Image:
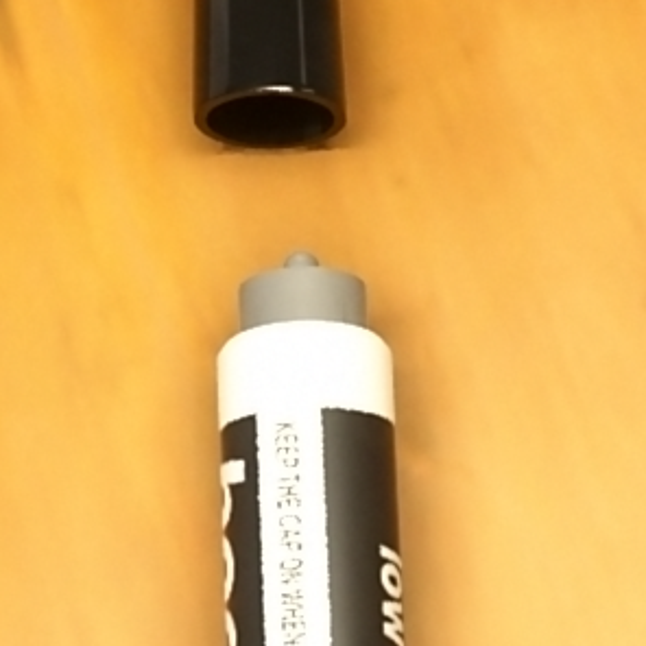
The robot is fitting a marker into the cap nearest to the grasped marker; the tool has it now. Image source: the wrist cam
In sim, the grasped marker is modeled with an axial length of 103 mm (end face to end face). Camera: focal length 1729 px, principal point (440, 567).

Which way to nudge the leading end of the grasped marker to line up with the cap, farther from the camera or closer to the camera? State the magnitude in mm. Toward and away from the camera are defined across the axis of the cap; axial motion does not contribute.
farther, 7.4 mm
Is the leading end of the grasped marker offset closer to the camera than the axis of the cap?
yes
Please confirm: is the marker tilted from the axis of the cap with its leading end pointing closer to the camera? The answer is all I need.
no
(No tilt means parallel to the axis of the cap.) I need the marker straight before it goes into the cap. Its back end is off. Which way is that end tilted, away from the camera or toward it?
Toward the camera.
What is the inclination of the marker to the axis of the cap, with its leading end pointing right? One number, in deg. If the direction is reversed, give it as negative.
-0.5
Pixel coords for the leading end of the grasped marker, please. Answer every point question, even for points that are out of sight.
(300, 251)
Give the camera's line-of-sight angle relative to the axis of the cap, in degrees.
68.3°
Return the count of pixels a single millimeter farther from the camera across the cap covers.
3.5
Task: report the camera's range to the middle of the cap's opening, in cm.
19.7 cm
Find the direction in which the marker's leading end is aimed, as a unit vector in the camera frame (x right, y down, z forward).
[-0.05, -0.98, 0.20]
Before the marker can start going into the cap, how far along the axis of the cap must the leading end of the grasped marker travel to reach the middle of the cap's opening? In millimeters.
17.3 mm
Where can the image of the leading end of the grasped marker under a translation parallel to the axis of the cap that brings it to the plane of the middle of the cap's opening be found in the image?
(296, 93)
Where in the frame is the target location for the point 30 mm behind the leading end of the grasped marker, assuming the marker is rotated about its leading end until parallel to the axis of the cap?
(309, 535)
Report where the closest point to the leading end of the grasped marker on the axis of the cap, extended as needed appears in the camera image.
(275, 272)
